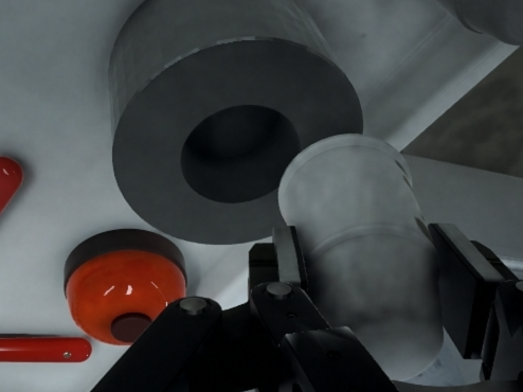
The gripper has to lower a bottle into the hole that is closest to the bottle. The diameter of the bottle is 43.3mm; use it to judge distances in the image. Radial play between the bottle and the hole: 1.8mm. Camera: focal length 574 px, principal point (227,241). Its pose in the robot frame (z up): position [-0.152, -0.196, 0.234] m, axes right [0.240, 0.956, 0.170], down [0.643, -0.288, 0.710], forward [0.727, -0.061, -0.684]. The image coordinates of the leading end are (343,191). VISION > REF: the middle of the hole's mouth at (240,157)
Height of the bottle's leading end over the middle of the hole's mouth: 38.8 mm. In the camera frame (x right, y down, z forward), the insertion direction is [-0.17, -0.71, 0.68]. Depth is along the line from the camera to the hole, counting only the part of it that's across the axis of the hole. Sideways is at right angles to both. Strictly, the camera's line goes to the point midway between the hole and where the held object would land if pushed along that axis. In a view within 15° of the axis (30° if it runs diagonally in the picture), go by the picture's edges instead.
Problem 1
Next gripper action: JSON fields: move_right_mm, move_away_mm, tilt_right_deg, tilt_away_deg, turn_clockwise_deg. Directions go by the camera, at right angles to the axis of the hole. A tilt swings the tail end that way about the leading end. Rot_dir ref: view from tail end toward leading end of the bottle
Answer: {"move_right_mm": -29.5, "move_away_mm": 2.0, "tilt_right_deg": 7, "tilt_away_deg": 11, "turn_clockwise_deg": 0}
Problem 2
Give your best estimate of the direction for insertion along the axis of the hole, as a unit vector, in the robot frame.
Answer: [0.00, 0.00, -1.00]
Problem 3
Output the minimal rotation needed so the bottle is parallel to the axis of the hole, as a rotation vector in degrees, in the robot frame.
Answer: [-8, 10, 0]
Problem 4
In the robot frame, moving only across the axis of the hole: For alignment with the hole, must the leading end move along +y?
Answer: No
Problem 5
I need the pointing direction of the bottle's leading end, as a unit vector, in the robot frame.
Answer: [0.17, 0.14, -0.98]
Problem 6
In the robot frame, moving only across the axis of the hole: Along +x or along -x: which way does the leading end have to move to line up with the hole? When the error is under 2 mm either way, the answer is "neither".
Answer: +x
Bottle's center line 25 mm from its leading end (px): (356,238)
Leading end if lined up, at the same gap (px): (262,227)
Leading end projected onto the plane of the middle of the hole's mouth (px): (311,124)
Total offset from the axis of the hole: 29.6 mm
